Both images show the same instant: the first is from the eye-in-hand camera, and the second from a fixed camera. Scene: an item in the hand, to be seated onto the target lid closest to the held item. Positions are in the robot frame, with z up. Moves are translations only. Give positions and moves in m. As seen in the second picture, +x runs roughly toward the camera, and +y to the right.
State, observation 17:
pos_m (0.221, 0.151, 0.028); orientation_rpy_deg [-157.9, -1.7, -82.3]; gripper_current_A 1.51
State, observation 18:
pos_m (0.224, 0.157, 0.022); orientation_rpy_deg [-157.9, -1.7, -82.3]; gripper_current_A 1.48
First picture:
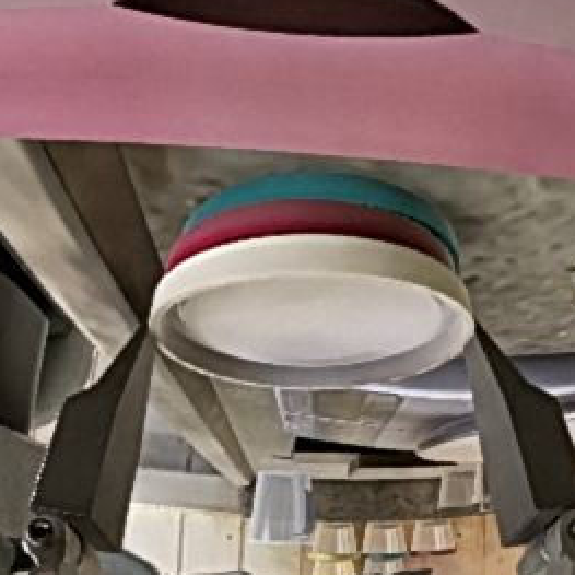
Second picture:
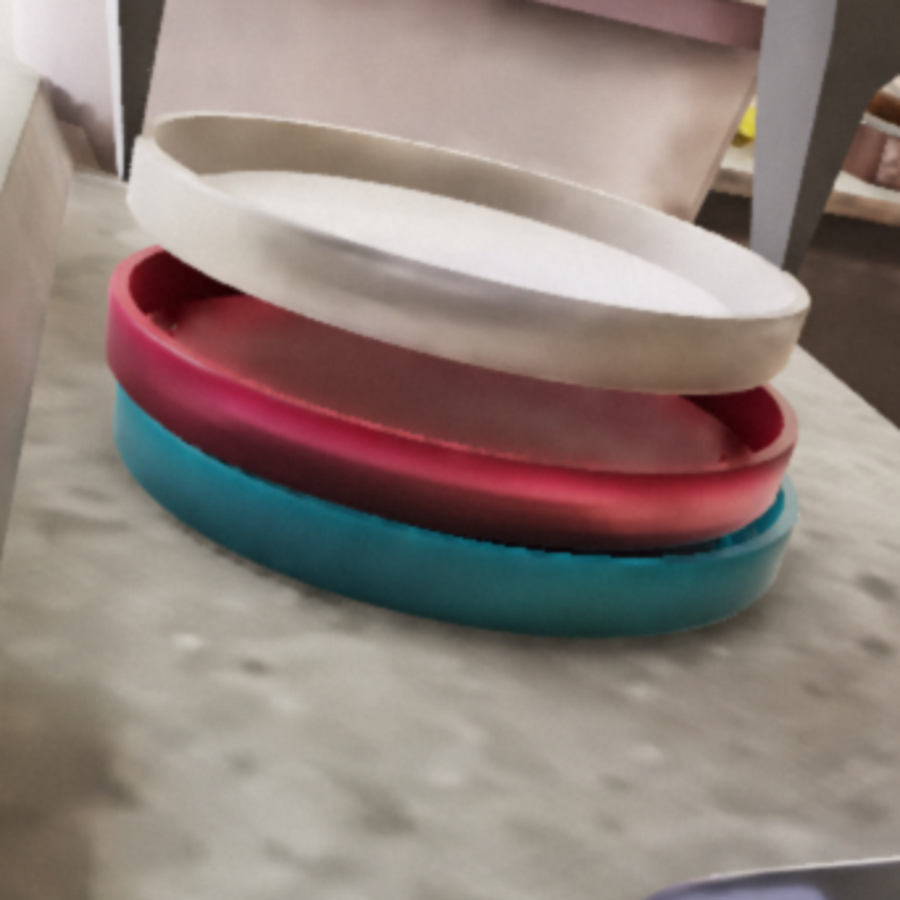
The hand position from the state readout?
(0.224, 0.157, 0.022)

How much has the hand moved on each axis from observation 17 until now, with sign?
(0.003, 0.006, -0.006)

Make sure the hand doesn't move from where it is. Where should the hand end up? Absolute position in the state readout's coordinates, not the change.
(0.224, 0.157, 0.022)
